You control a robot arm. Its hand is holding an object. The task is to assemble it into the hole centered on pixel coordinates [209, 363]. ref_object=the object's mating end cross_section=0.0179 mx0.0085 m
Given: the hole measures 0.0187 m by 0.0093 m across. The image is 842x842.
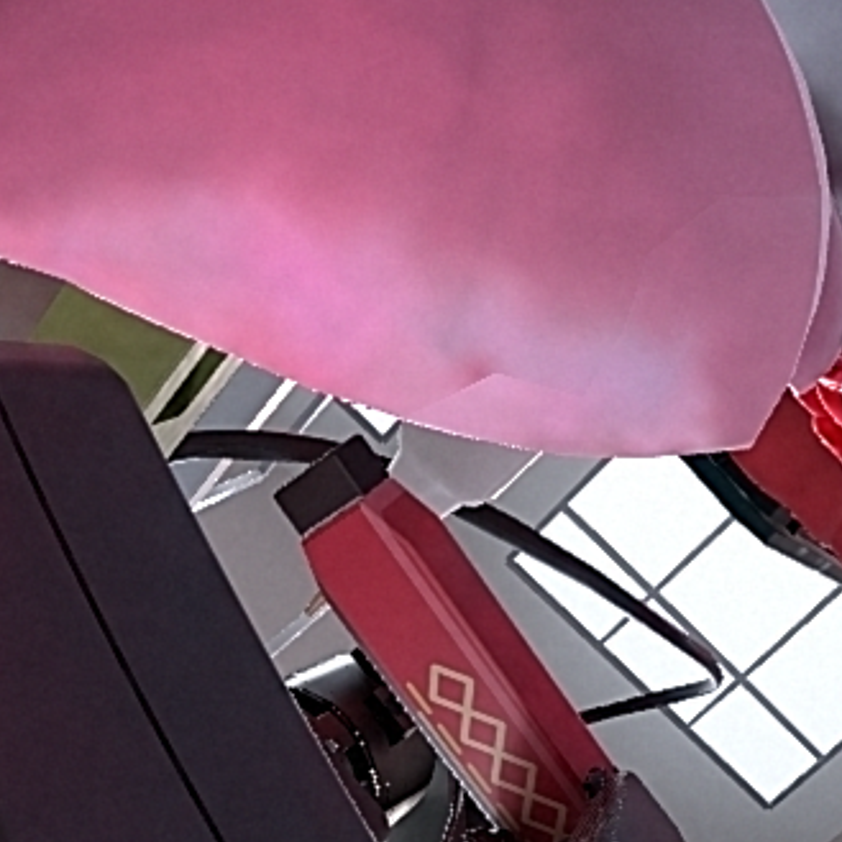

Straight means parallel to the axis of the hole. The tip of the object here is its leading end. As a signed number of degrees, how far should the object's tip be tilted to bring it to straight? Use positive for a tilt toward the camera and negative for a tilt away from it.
-7°

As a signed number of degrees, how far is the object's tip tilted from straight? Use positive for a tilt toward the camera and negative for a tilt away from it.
+7°

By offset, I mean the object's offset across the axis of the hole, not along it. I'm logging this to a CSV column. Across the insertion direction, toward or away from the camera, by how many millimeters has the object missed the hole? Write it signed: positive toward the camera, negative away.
-12

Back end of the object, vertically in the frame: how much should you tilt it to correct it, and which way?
12°, up
